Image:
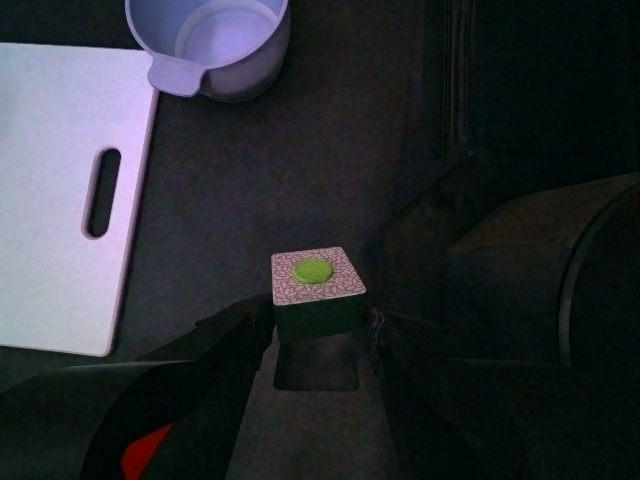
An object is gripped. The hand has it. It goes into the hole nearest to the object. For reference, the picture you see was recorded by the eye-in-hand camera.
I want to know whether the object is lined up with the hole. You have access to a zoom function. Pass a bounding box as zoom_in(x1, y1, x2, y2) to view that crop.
zoom_in(220, 250, 410, 440)
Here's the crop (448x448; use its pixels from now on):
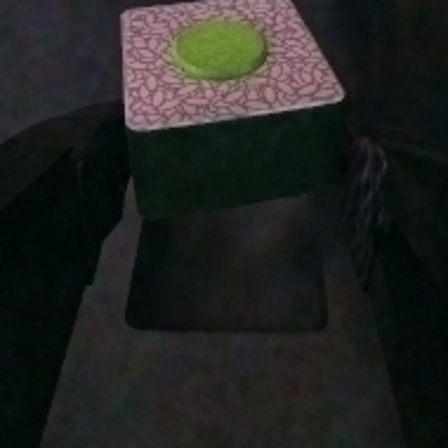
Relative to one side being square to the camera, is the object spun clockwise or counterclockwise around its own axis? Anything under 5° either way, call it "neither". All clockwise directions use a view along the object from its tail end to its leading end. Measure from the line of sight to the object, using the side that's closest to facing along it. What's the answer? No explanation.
counterclockwise
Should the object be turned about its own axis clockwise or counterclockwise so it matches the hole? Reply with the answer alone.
clockwise
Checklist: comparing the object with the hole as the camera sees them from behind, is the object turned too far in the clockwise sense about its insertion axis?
No
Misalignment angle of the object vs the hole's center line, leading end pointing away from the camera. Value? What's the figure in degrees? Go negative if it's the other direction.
-1
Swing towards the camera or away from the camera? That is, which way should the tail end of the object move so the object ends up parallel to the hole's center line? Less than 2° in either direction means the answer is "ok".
ok
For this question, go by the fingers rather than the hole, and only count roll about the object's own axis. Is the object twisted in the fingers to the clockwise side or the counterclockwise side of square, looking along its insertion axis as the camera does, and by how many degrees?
the counterclockwise side, 12 degrees
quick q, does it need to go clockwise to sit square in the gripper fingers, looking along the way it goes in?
yes
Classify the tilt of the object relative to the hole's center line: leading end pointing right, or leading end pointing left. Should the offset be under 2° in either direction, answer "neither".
neither
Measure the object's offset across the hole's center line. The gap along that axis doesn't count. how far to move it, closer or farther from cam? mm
closer, 3.3 mm
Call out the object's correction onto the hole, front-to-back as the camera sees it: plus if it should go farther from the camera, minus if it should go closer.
-3.3 mm
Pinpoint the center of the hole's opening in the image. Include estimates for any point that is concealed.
(229, 234)
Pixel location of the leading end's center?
(223, 131)
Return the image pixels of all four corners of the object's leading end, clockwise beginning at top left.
(130, 86), (282, 65), (342, 189), (137, 227)
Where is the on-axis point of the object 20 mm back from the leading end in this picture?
(221, 53)
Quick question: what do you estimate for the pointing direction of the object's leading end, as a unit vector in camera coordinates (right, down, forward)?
[0.01, 0.89, 0.47]
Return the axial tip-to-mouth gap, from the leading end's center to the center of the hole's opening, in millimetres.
28.8 mm
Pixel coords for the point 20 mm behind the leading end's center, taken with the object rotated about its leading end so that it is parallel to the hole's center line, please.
(220, 54)
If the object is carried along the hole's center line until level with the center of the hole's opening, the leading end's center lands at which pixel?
(227, 221)
